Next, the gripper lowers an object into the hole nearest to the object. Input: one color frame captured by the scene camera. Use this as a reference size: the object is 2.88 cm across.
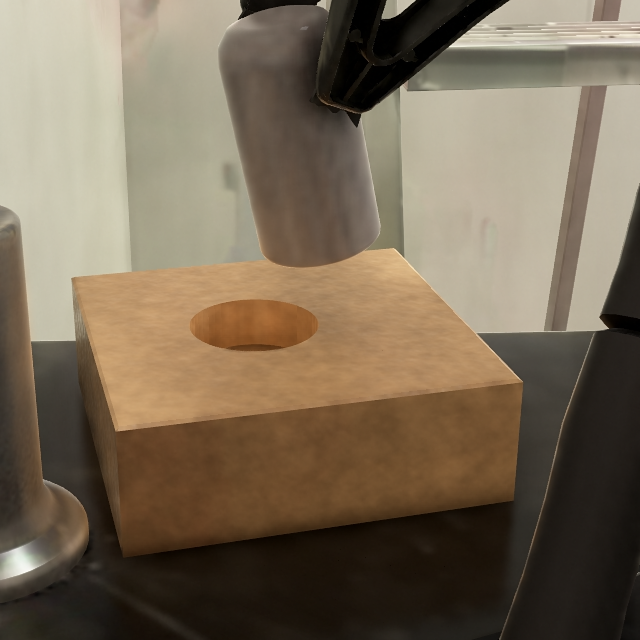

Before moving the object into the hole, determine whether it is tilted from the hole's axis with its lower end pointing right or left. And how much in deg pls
right, 11 degrees
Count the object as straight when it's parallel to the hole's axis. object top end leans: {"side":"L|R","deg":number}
{"side":"L","deg":11}
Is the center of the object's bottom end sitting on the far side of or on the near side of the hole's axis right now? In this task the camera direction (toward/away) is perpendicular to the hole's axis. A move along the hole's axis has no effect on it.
far side
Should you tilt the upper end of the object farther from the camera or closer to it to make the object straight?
farther
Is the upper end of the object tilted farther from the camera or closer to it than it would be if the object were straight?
closer
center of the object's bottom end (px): (321, 242)
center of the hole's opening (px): (254, 324)
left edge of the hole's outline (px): (189, 324)
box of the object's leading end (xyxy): [262, 216, 381, 271]
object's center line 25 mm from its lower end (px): (301, 144)
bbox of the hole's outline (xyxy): [189, 299, 318, 351]
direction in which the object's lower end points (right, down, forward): [0.18, 0.87, 0.46]
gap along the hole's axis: 15.9 mm
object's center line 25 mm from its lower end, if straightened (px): (322, 139)
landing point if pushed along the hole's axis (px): (320, 304)
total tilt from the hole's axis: 12 degrees
